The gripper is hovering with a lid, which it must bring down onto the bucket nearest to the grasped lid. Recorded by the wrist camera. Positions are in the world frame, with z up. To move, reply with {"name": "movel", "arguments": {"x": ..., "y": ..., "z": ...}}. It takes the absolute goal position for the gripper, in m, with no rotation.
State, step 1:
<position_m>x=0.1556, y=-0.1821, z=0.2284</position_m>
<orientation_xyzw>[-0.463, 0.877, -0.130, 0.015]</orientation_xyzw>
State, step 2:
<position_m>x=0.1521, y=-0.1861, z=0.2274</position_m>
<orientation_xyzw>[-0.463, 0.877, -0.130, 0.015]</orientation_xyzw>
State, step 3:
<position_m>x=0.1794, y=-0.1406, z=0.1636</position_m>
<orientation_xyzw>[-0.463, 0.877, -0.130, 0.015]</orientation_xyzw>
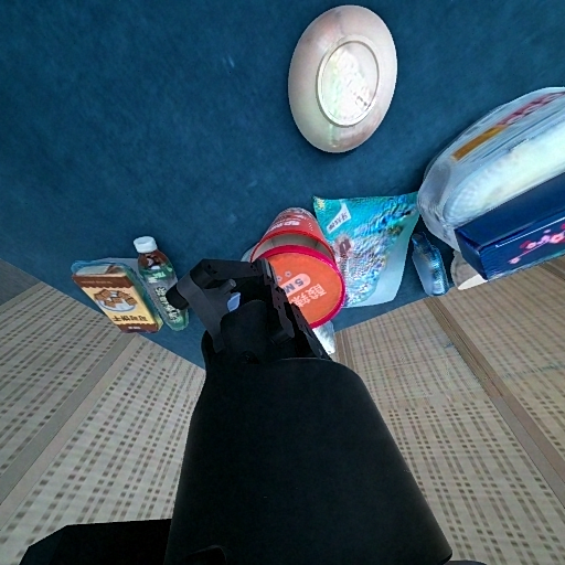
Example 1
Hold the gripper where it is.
{"name": "movel", "arguments": {"x": 0.1794, "y": -0.1406, "z": 0.1636}}
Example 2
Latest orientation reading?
[-0.463, 0.877, -0.130, 0.015]
